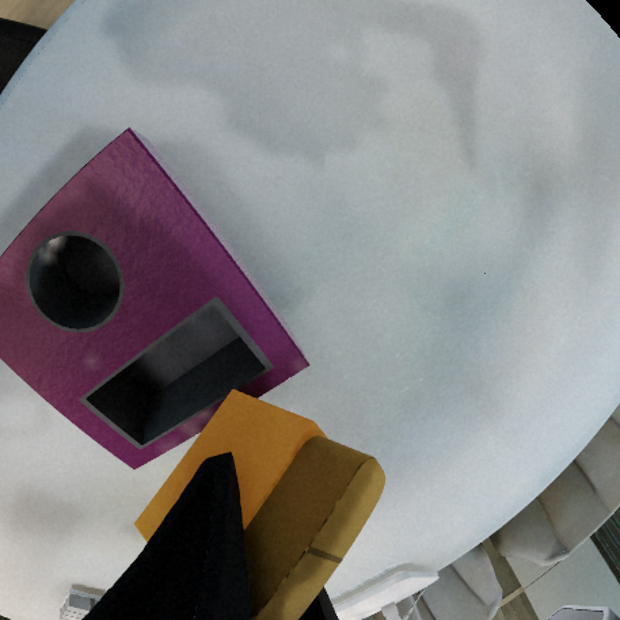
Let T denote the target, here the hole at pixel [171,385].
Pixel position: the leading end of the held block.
[208, 474]
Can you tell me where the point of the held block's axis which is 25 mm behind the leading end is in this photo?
[251, 505]
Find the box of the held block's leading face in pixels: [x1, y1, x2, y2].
[132, 387, 272, 545]
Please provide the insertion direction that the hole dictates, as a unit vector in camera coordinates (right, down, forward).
[-0.11, -0.48, 0.87]
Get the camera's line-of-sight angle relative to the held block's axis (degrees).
44.9
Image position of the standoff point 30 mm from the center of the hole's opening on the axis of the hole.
[167, 443]
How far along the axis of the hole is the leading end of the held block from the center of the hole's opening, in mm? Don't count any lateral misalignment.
20.6 mm
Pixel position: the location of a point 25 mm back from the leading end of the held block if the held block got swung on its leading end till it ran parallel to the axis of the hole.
[212, 530]
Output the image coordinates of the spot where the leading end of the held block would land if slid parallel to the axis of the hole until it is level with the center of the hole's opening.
[206, 436]
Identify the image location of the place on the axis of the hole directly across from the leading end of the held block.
[168, 422]
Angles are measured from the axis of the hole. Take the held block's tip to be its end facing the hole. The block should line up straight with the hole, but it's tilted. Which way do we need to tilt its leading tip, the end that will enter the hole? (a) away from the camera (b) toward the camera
b
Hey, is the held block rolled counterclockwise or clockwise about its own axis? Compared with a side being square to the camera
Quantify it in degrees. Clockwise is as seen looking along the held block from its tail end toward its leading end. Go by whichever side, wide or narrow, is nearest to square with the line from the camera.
4.3° counterclockwise
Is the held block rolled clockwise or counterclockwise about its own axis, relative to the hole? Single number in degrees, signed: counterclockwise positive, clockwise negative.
1.5
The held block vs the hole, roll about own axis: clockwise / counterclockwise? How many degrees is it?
1.5° counterclockwise
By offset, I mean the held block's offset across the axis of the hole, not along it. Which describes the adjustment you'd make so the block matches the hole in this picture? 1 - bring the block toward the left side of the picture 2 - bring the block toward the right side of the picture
1
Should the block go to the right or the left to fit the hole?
It should go to the left.
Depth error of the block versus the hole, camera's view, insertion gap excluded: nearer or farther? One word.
farther
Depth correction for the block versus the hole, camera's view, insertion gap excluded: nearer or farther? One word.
nearer
